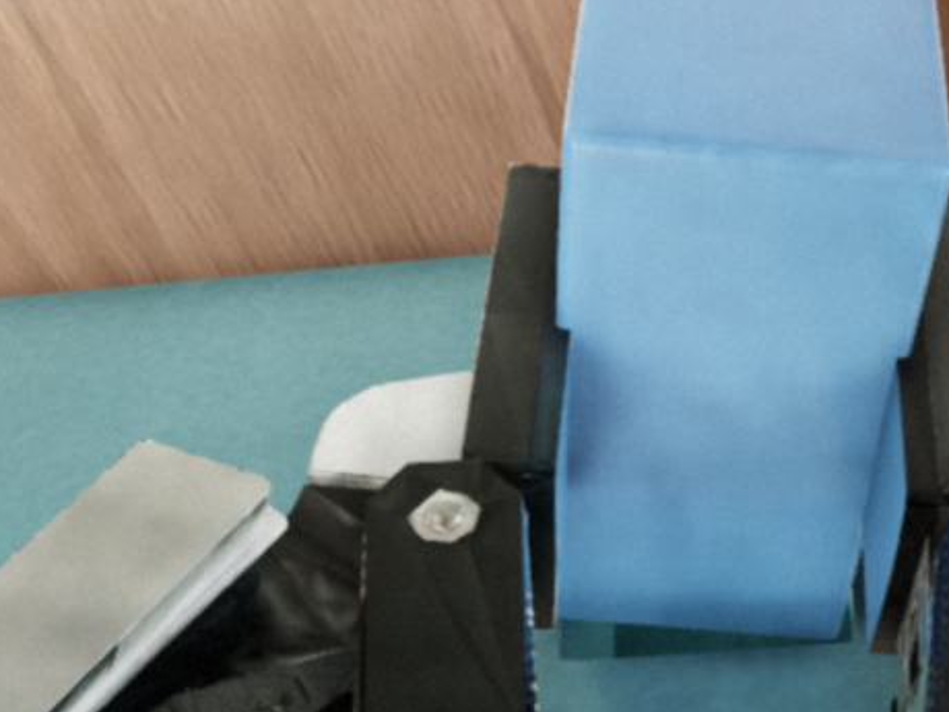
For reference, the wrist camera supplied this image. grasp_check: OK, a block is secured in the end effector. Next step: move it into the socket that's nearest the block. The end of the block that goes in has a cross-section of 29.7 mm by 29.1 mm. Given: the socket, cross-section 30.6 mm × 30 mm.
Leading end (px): [698, 516]
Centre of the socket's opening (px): [705, 535]
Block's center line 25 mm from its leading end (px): [719, 348]
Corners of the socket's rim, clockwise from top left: [572, 442], [837, 421], [856, 642], [557, 662]
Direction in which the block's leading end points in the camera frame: [-0.07, 0.69, 0.72]
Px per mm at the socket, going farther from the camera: 7.1
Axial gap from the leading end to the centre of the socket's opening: 3.1 mm
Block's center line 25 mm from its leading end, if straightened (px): [668, 341]
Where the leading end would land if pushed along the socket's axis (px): [701, 535]
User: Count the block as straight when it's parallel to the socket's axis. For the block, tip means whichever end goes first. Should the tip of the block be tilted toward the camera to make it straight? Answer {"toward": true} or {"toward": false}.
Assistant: {"toward": true}
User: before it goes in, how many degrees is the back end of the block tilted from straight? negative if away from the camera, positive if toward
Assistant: +4°
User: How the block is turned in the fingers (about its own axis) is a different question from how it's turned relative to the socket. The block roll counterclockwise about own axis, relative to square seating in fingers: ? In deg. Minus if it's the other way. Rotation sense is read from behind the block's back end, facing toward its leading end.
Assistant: -1
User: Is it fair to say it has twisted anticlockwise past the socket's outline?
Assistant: No
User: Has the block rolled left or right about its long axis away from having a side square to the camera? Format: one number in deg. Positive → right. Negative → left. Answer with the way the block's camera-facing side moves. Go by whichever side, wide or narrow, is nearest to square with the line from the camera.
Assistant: 3
